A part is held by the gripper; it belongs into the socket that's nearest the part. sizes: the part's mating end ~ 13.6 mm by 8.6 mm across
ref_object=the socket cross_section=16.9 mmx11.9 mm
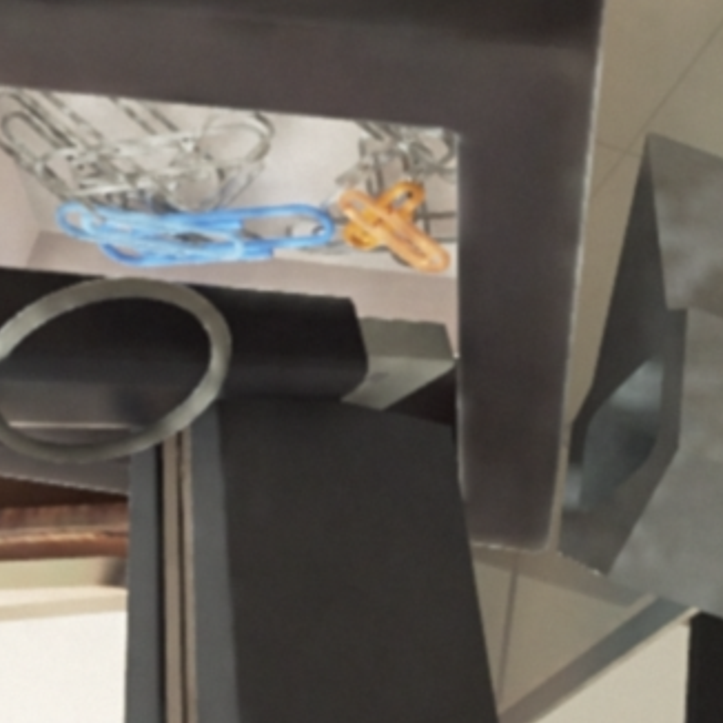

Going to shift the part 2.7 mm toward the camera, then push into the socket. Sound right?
No. That move goes the wrong way. Swing the part's back end 11° up in the image and 32° away from the camera, pivoting on its leading end. Shift the part 2.7 mm away from the camera. Then guide it straight in.
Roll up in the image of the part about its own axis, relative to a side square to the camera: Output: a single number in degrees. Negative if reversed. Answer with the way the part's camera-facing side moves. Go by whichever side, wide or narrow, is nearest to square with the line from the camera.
25
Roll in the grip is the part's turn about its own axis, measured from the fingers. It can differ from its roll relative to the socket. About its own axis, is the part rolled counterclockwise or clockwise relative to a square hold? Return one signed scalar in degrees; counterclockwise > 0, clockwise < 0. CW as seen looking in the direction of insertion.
2
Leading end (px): (408, 368)
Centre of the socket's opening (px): (619, 435)
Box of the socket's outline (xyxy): [576, 343, 664, 522]
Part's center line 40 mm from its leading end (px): (22, 349)
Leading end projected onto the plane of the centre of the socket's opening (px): (628, 441)
